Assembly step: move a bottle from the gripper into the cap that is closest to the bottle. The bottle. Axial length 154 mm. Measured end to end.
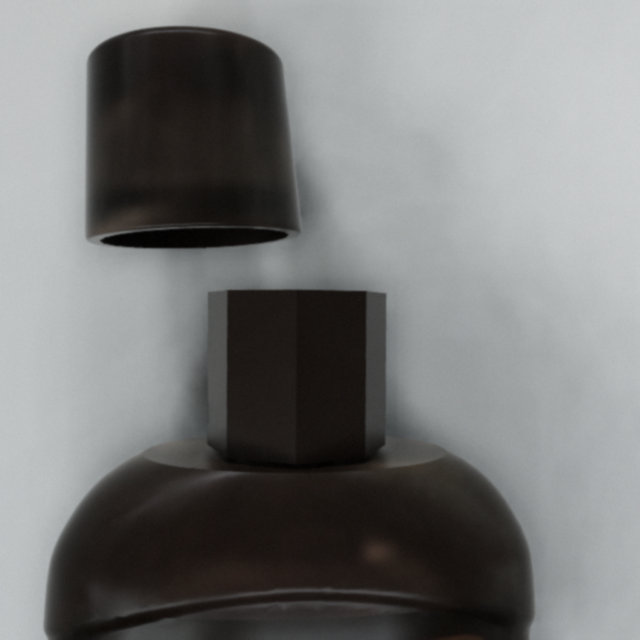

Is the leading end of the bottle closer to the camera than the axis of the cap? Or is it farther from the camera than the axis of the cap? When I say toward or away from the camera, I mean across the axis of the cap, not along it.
closer
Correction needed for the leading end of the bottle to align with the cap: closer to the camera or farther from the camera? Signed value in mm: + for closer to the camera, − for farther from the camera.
-3
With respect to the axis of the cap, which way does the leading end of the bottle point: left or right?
right
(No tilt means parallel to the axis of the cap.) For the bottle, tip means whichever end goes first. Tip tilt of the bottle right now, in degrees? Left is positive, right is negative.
-3°
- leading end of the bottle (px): (297, 292)
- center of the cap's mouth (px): (196, 238)
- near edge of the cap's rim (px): (188, 228)
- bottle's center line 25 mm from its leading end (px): (296, 461)
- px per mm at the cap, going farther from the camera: 0.8
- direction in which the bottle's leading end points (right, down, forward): [0.01, -1.00, -0.01]
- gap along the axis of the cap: 9 mm
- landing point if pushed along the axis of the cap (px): (294, 232)
